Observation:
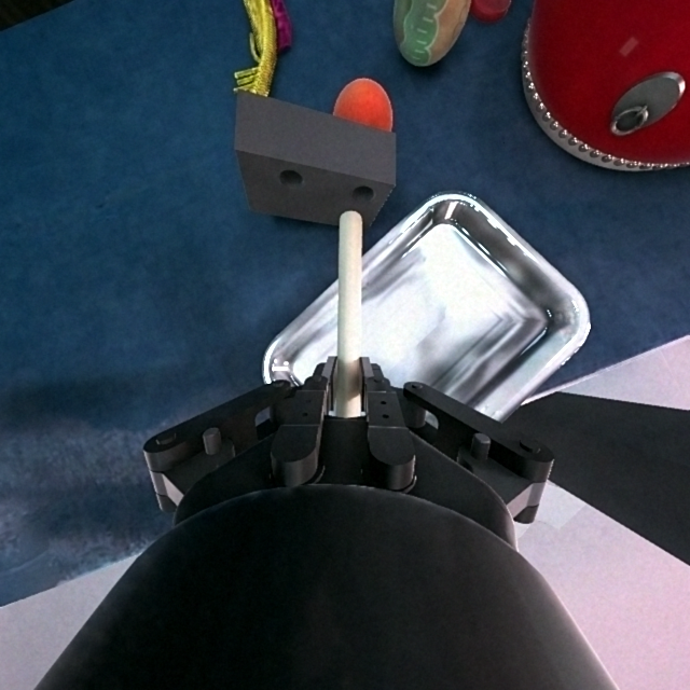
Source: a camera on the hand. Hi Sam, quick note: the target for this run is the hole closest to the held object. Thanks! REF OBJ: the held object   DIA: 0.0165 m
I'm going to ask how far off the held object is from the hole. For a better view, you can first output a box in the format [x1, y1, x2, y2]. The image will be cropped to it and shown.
[270, 150, 420, 300]
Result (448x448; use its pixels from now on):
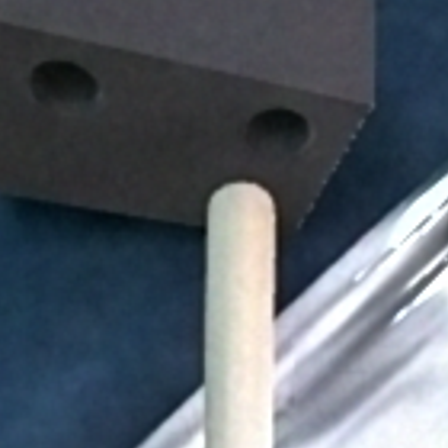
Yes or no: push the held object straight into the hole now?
No. Shift the held object 8.9 mm right and 7.8 mm to the far side. Then slide it straight in.
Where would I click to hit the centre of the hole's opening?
(276, 133)
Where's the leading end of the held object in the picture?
(241, 197)
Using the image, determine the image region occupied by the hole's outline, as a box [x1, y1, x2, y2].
[244, 108, 310, 156]
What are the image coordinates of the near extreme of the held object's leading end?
(240, 177)
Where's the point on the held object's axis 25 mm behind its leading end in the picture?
(239, 293)
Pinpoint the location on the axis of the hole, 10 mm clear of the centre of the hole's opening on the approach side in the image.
(276, 169)
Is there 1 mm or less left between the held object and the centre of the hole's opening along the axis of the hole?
no
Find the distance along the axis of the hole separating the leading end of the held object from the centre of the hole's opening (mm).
23.0
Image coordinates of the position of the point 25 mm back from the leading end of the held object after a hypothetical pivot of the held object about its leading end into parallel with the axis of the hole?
(239, 294)
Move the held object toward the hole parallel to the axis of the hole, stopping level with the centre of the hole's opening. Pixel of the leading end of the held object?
(242, 111)
